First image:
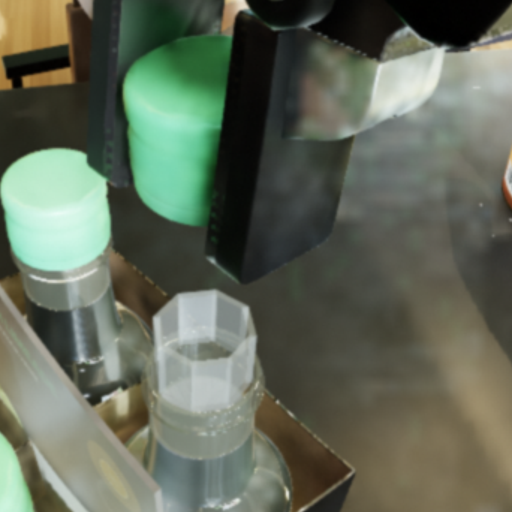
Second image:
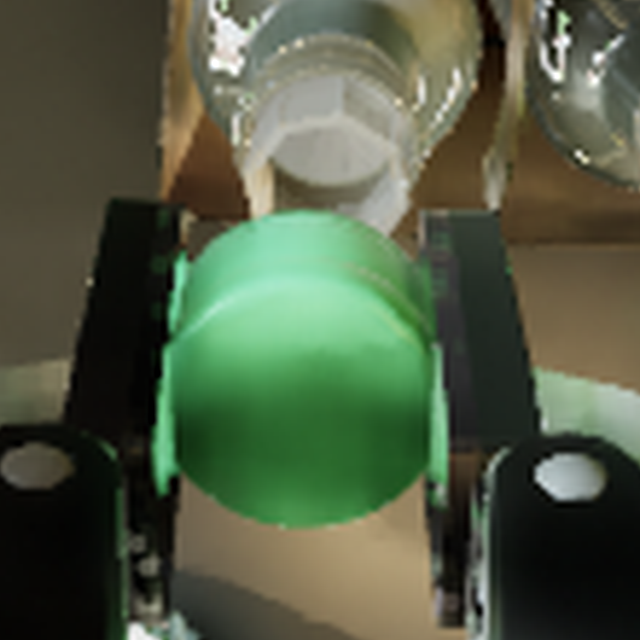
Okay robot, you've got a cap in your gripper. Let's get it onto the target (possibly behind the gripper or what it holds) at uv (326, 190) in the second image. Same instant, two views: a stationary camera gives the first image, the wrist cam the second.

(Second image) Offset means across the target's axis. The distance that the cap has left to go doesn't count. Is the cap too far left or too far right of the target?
left

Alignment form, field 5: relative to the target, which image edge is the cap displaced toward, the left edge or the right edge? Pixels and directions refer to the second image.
Left edge

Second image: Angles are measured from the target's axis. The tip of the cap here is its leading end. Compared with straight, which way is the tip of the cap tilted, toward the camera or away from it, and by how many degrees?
Away from the camera, 3°

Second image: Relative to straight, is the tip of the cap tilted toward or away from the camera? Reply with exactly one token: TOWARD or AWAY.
AWAY

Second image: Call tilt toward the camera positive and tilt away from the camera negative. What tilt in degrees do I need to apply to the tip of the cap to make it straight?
+3°
